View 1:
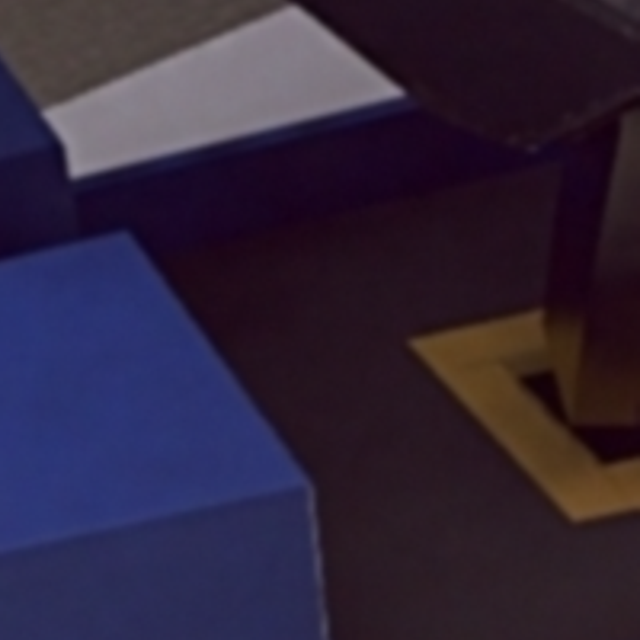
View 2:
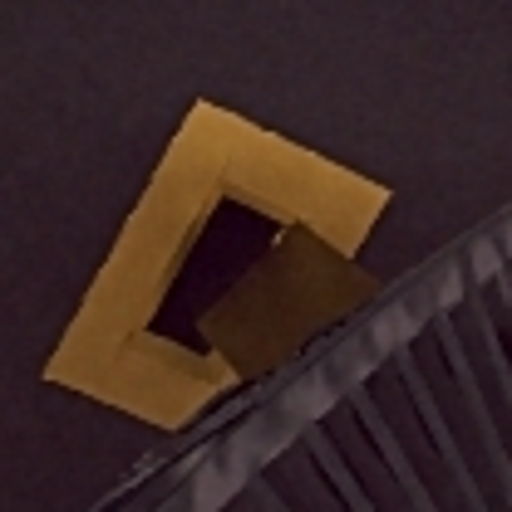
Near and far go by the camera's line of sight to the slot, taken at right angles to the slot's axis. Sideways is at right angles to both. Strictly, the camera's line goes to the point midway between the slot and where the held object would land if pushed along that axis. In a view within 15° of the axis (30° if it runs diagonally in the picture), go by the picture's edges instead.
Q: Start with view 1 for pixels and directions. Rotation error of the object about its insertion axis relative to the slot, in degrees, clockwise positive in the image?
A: +19
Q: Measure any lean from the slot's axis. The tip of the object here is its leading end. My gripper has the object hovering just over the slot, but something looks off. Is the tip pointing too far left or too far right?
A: Too far left.
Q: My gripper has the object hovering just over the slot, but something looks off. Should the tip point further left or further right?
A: Further right.
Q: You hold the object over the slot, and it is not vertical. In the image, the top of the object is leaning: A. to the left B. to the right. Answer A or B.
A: B
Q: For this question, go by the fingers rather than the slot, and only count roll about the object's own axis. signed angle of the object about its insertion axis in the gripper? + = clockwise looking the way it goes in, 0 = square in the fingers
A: +18°
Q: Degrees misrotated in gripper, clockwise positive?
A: +18°
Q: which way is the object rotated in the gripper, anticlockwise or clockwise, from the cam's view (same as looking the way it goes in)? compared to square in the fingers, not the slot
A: clockwise
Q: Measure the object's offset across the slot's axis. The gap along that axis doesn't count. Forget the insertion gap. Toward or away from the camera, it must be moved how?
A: Away from the camera
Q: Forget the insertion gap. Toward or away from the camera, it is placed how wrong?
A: Too much toward the camera
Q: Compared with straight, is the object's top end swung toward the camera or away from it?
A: The top end is swung toward the camera.
